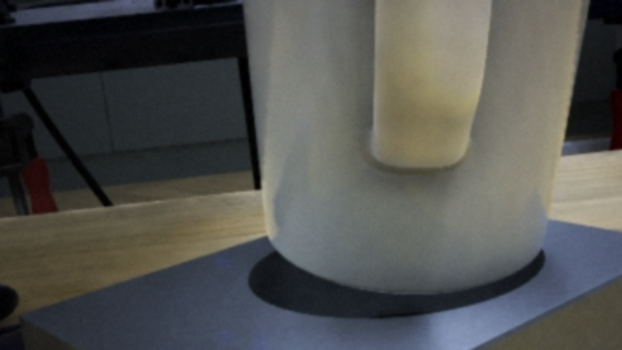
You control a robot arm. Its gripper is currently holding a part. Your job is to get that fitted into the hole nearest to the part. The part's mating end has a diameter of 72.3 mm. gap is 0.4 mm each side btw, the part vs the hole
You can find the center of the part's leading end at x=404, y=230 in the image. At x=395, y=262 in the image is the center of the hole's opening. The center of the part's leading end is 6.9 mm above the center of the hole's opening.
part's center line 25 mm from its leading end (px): x=408, y=135
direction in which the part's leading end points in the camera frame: [-0.01, 0.91, 0.42]
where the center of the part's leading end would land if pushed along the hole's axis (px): x=406, y=256

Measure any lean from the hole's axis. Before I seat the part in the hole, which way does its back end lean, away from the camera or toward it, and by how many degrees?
Toward the camera, by 10 degrees.

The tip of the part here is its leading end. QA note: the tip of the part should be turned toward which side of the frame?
Right

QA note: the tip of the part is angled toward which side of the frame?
Left

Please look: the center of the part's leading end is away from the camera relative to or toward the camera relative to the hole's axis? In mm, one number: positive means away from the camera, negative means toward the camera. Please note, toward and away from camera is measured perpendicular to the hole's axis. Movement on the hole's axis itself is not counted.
4

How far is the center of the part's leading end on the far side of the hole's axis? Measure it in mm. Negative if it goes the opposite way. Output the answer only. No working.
4
